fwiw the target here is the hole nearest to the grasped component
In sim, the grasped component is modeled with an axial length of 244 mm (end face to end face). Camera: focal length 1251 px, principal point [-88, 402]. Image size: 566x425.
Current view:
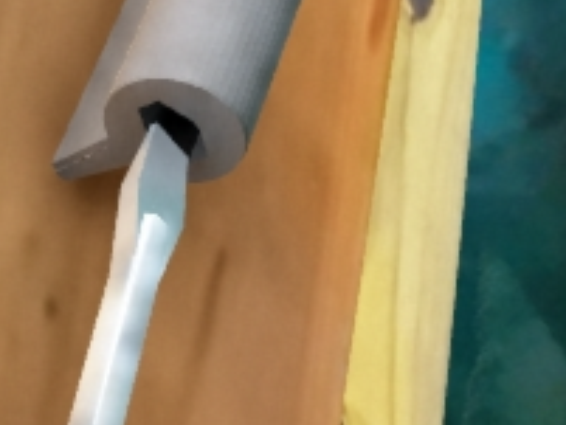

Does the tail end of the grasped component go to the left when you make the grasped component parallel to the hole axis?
yes
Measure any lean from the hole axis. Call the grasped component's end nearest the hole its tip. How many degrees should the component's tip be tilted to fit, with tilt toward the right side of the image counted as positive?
5°
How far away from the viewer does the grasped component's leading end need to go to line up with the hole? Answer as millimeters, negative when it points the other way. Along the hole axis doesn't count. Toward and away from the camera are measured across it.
0.7
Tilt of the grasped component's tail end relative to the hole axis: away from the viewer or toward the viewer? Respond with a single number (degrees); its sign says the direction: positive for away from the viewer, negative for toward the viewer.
-6
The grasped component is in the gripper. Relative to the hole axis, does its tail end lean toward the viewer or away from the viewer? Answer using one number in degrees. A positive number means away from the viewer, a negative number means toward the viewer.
-6
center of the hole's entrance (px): [173, 132]
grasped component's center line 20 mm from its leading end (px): [140, 252]
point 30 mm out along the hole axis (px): [102, 309]
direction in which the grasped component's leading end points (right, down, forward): [0.29, -0.80, 0.53]
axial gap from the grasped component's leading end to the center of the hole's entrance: 2.1 mm
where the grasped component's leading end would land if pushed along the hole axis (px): [174, 129]
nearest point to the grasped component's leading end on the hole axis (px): [168, 144]
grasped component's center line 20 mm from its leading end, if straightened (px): [122, 257]
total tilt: 8°
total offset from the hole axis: 0.7 mm
